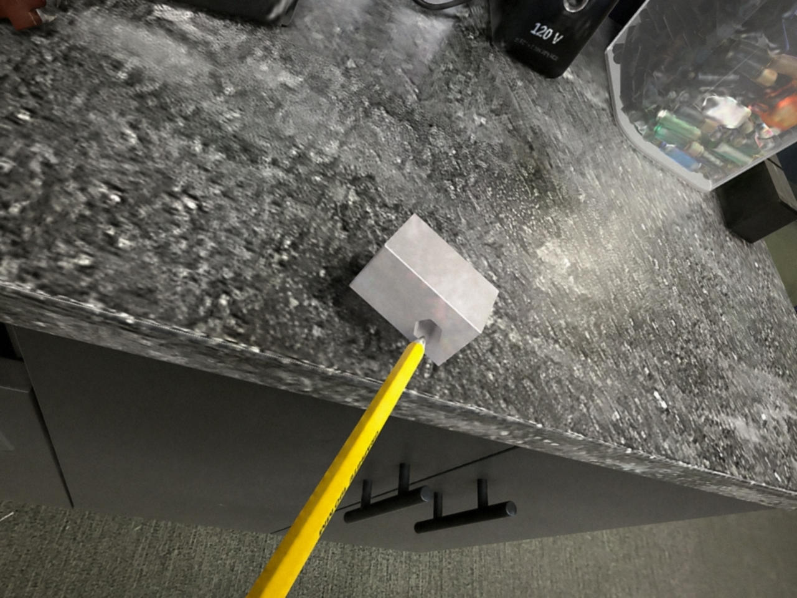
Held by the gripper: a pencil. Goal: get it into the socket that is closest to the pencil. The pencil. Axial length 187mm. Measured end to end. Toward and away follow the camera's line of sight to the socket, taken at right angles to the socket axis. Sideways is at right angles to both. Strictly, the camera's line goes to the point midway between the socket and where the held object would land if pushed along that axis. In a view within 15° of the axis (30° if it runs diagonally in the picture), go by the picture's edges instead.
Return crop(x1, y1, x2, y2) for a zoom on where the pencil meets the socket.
crop(360, 290, 460, 390)
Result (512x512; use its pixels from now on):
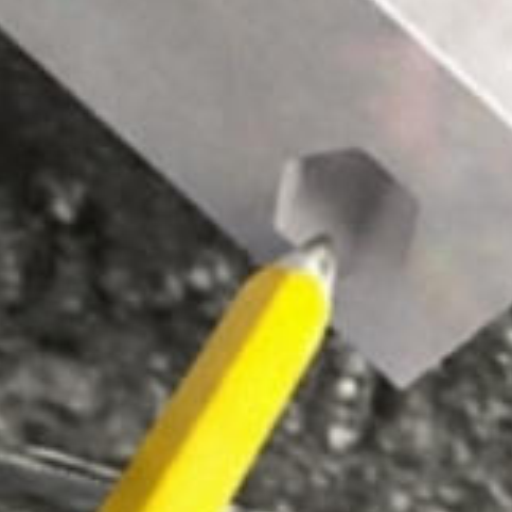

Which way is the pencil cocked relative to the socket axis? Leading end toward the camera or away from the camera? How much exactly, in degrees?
5° away

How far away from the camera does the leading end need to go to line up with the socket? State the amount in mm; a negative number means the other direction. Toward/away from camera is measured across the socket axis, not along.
-2.0

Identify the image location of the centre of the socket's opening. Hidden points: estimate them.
[346, 214]

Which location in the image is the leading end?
[325, 241]

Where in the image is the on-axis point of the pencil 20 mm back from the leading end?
[249, 367]

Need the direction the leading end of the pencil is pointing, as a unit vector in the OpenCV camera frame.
[0.34, -0.42, 0.84]

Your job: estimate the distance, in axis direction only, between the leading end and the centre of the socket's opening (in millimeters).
2.1

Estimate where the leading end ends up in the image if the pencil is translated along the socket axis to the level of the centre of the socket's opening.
[333, 228]

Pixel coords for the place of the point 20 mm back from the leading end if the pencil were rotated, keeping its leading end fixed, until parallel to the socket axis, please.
[243, 384]
